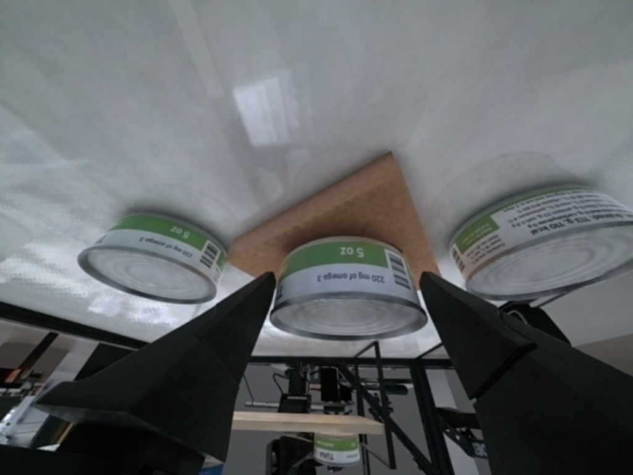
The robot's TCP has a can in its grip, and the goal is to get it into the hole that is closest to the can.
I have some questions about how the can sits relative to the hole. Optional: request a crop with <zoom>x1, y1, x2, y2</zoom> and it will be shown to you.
<zoom>200, 150, 460, 410</zoom>
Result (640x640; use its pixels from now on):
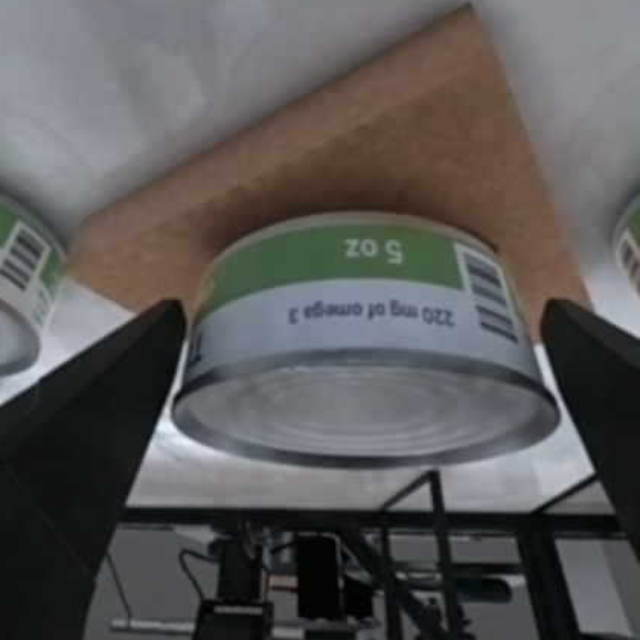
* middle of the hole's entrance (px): [367, 300]
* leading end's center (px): [349, 299]
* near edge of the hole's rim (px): [362, 212]
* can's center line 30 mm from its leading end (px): [355, 411]
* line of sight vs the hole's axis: 60°
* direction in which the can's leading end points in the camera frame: [0.04, -0.78, 0.63]
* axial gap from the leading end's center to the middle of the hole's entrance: 8.2 mm
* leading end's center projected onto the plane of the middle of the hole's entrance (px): [347, 274]
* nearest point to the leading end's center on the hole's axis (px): [369, 324]
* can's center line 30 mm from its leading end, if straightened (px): [356, 410]
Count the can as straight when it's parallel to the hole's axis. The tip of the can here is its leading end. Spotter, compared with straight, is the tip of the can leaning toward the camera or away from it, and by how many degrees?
Toward the camera, 2°
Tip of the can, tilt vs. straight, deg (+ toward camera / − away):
2°
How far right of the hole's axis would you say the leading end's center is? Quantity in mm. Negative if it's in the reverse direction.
-5.2
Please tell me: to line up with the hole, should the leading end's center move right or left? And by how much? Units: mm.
right, 5.2 mm
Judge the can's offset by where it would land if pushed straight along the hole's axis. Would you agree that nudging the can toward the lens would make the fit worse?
Yes
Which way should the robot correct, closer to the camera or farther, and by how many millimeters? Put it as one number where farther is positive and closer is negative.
+15.4 mm
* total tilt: 2°
